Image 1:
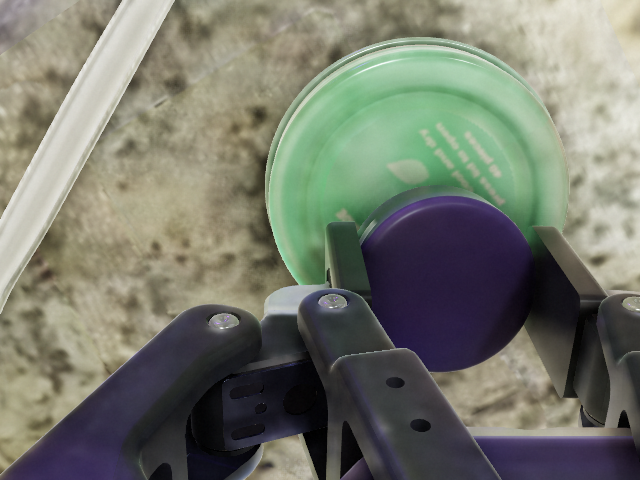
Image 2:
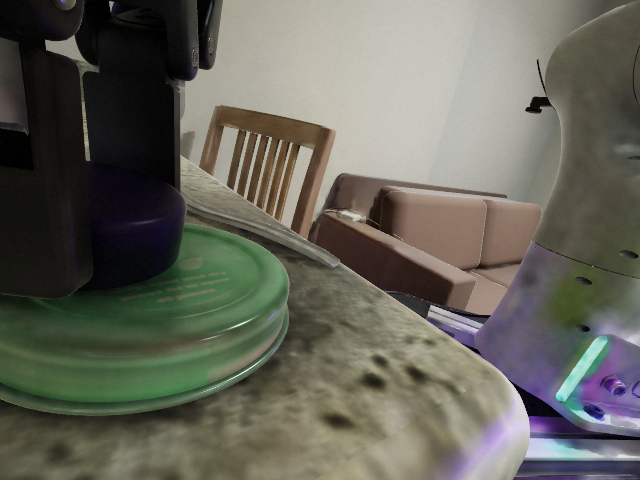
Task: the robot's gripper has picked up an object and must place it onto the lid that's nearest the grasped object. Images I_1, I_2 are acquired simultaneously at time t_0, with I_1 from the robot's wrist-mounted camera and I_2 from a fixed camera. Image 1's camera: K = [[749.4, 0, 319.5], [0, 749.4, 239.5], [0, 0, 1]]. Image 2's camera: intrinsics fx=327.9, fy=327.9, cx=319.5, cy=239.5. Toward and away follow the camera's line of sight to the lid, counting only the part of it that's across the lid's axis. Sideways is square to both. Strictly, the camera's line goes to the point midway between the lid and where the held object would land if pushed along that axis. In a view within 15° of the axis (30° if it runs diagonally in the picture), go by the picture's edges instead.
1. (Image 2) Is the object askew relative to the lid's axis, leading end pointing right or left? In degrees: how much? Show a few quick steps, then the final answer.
Leading end at (88, 244)
10 mm back along its center line: (90, 205)
If it were straight, that would be at (88, 203)
The difference has a component of 3.0 px right
At about 5.35 px/mm, that's 3.0 / 5.35 = 0.6 mm
Its tail end leans asin(0.6 / 10) = 3° that way, so its leading end points left
Answer: left, 3 deg

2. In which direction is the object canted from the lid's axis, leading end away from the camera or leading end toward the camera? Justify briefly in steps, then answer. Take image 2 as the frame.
If it were straight, the object would be seen about 68° from end-on
It's seen about 62° from end-on
Its tail end leans 68 - 62 = 6° toward the camera, so its leading end points away from the camera
Answer: away
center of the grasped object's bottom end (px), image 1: (432, 269)
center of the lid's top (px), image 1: (419, 205)
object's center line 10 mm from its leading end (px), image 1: (441, 282)
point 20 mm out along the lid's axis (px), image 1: (430, 235)
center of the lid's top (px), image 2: (157, 260)
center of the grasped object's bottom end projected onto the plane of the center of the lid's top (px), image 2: (89, 256)
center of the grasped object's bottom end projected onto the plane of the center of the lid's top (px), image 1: (430, 263)

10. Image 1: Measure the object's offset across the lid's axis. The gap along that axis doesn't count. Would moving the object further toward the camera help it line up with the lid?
Yes

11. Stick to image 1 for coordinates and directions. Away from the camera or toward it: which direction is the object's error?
Away from the camera.
